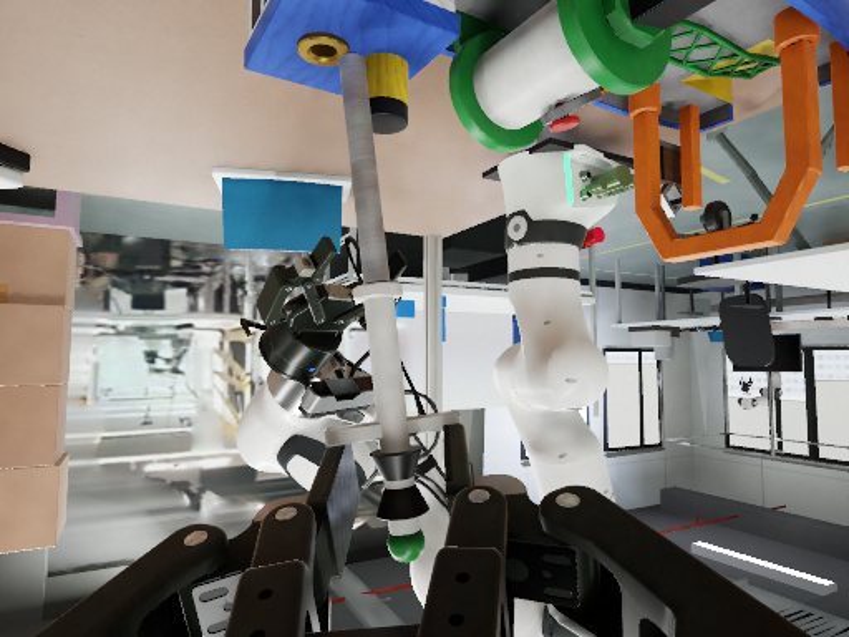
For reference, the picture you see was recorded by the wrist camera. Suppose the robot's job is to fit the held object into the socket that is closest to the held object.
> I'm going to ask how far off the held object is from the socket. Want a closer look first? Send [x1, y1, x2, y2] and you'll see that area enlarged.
[250, 0, 430, 180]
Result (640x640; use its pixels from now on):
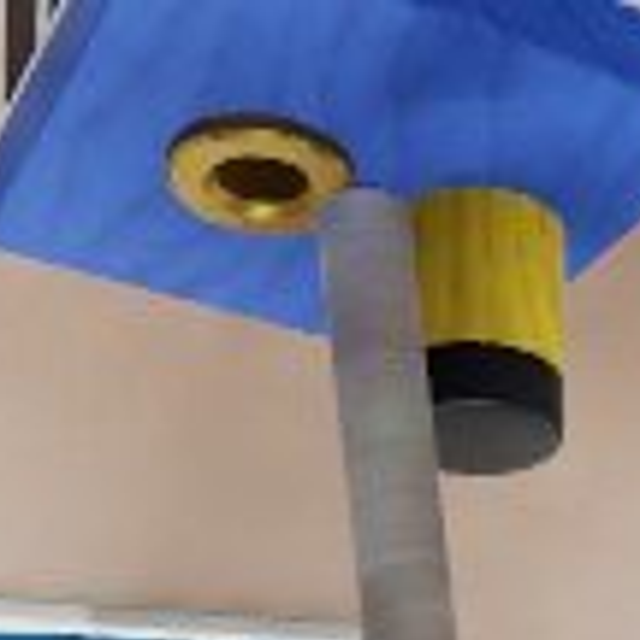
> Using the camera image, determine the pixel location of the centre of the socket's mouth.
[261, 188]
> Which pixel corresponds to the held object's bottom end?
[359, 194]
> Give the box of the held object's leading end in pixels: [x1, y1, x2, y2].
[316, 170, 402, 217]
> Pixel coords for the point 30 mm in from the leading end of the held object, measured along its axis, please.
[397, 529]
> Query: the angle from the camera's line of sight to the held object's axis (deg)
60.2°
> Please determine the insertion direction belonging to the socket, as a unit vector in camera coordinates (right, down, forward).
[0.00, -1.00, 0.08]
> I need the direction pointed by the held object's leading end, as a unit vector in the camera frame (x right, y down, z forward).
[-0.12, -0.99, 0.06]
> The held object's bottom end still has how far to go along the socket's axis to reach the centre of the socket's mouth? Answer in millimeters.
5.9 mm
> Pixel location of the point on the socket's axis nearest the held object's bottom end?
[260, 250]
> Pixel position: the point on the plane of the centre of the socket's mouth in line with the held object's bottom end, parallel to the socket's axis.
[360, 129]
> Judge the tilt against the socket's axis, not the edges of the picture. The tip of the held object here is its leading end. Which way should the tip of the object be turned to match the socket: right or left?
Right
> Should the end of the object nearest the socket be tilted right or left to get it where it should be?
right
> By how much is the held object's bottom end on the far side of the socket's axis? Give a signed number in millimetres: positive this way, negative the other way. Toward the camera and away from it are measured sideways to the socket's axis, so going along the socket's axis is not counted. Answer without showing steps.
-10.8
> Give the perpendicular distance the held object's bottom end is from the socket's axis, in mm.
13.8 mm
